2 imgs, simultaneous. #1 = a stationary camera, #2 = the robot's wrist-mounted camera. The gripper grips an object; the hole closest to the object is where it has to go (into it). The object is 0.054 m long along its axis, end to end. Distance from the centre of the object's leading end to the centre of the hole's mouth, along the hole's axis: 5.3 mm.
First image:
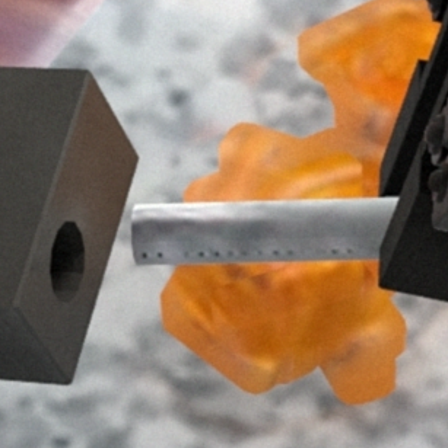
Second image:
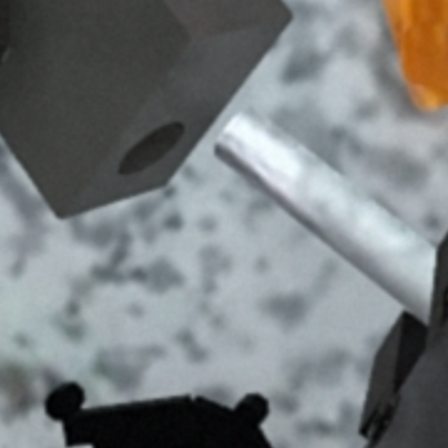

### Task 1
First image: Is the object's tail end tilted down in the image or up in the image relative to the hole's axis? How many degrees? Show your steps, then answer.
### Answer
Leading end at (136, 235)
20 mm back along its center line: (293, 231)
If it were straight, that would be at (285, 243)
The difference has a component of 13.7 px up in the image
At about 7.99 px/mm, that's 13.7 / 7.99 = 1.7 mm
Its tail end leans asin(1.7 / 20) = 5° that way, so its leading end points down in the image
Answer: up, 5°
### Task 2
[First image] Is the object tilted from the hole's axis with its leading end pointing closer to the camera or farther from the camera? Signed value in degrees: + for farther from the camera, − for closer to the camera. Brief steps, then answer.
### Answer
If it were straight, the object would be seen about 67° from end-on
It's seen about 79° from end-on
Its tail end leans 79 - 67 = 12° farther from the camera, so its leading end points closer to the camera
Answer: -12
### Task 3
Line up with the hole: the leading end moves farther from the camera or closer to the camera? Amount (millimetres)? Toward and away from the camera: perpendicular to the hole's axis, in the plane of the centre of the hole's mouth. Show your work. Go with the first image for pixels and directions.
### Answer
The first image: leading end at (136, 235), hole at (67, 261)
The second image: leading end at (234, 131), hole at (151, 148)
Let g be the gap along the axis, d the offset away from the first image's camera, and s the offset downward in the first image
s ≈ -3.9 mm
In the first image it looks 8.5 mm out along the axis: 0.91 g + 0.42 d = 8.5
In the second image it looks 9.6 mm across the axis (right is positive): 0.94 d - 0.33 s = 9.6
Solving: g = 5.3 mm, d = 8.8 mm
Answer: closer, 8.8 mm
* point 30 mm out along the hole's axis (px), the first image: (295, 276)
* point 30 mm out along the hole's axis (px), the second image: (288, 333)
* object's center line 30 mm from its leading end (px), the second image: (416, 274)
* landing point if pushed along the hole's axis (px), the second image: (210, 101)
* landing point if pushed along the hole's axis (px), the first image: (98, 232)
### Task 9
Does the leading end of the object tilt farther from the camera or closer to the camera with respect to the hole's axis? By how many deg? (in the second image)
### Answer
0°
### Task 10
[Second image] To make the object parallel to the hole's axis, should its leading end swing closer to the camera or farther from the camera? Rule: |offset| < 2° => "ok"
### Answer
ok
